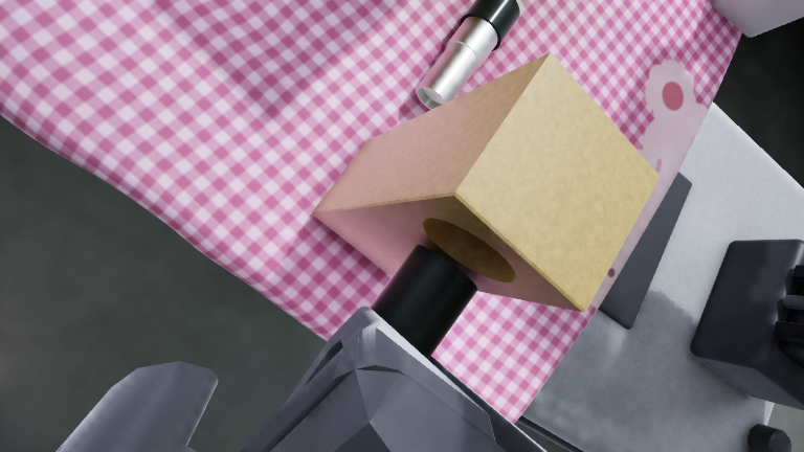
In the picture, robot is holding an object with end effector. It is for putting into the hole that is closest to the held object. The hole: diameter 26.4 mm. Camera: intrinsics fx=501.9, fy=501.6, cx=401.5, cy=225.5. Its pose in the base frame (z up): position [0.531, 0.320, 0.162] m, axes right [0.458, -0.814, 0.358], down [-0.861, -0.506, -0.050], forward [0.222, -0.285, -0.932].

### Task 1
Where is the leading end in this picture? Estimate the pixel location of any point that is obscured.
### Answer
(446, 267)

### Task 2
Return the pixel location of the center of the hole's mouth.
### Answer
(467, 251)

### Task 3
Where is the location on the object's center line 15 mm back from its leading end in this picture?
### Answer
(414, 311)

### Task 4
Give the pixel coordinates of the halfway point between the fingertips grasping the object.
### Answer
(382, 347)

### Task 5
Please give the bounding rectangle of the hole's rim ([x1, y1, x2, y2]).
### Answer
[422, 217, 516, 282]

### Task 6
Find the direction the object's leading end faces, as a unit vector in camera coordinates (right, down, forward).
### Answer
[0.60, -0.78, 0.18]

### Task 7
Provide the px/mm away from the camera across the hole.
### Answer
1.2

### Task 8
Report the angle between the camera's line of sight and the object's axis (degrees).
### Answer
81

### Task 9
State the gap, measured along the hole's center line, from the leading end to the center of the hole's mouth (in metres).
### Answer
0.0020

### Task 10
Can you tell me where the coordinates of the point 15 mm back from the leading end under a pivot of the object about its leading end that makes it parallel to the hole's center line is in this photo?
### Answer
(417, 312)

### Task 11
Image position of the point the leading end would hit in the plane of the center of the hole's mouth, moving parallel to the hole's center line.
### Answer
(450, 262)

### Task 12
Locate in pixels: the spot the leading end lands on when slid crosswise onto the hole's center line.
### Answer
(463, 257)

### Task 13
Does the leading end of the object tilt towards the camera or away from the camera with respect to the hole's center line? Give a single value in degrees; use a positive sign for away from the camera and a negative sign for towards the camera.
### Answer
-4

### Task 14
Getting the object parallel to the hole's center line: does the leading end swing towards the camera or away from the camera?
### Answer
away

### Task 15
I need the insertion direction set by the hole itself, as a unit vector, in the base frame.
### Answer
[0.99, -0.12, 0.00]

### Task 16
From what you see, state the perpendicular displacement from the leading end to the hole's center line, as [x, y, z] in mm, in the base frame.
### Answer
[0.6, 5.0, 17.8]

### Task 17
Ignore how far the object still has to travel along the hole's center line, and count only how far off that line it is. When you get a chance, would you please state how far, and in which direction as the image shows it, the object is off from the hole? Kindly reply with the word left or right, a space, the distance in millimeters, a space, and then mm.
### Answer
left 2.3 mm

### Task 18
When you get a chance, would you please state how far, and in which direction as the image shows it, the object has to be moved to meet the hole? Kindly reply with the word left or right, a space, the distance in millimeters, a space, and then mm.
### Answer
right 2.3 mm

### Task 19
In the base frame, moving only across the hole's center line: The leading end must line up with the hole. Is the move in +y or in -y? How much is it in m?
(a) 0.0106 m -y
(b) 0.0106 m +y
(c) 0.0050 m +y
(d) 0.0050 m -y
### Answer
c

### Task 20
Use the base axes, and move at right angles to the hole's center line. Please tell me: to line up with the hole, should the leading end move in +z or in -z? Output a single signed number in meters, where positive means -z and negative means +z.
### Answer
-0.0178

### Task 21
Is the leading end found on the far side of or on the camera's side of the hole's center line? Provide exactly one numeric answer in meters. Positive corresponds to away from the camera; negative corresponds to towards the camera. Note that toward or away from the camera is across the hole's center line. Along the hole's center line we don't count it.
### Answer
0.0184

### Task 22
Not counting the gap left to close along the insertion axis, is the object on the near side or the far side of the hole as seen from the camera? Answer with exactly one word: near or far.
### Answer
far

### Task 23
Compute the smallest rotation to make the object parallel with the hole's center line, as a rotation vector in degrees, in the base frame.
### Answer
[1, 5, 1]

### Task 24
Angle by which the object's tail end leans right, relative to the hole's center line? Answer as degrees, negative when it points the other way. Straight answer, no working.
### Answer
-3

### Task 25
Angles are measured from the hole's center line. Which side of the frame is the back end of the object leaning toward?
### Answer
Left

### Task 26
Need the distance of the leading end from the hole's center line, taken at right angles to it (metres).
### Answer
0.0185
